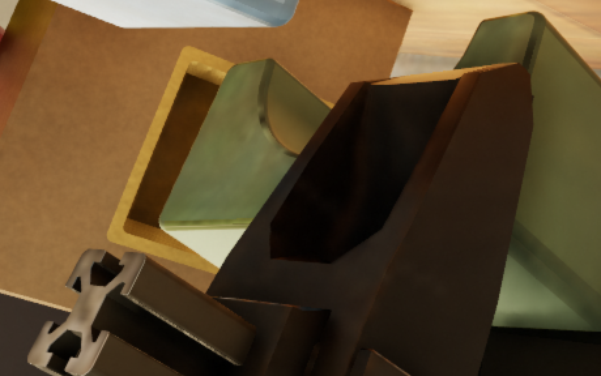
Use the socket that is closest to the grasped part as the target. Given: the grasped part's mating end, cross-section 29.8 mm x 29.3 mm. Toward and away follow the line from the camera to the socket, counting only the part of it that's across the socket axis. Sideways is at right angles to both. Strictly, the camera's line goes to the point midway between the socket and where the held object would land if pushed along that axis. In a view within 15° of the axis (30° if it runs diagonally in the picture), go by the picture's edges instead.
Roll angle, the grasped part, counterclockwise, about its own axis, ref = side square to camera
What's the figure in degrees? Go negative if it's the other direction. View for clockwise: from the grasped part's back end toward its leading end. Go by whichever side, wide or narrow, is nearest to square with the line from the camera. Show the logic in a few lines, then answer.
Across its leading end, its midline runs from (221, 273) to (287, 112)
Square to the camera, that would run from (259, 282) to (252, 99)
So it's rolled about 32° clockwise
=> -32
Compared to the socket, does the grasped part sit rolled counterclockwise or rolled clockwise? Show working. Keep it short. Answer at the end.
Across its leading end, its midline runs from (221, 273) to (287, 112)
Matched to the socket, that would run from (235, 280) to (275, 104)
So it's rolled about 12° clockwise
=> Clockwise
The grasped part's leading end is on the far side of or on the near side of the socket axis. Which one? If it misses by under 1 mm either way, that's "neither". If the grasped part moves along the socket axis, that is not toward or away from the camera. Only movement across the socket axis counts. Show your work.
Leading end at (256, 189), socket at (237, 172)
Gap along the axis ≈ 28.6 mm
Pushed straight in, it lands at (201, 168)
Its miss has a component of 34.8 px to the near side
Scale that way ≈ 5.14 px/mm
Offset = 34.8 / 5.14 = 6.8 mm
=> Near side
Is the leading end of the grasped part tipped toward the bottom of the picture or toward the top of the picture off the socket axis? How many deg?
Down, 15°
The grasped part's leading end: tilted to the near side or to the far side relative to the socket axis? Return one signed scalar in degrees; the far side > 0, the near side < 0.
-17
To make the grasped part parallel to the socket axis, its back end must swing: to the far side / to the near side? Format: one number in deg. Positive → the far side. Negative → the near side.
-17
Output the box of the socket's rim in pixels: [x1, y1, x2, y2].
[121, 58, 341, 282]
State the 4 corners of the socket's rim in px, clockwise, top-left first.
(189, 58), (341, 119), (283, 282), (121, 231)
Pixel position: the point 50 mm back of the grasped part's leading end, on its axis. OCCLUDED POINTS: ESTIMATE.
(513, 172)
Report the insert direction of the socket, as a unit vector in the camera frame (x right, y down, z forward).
[-0.47, 0.05, 0.88]
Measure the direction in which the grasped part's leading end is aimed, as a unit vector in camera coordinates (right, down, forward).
[-0.75, 0.18, 0.64]
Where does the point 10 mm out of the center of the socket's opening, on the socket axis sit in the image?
(255, 178)
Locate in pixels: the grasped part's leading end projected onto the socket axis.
(296, 192)
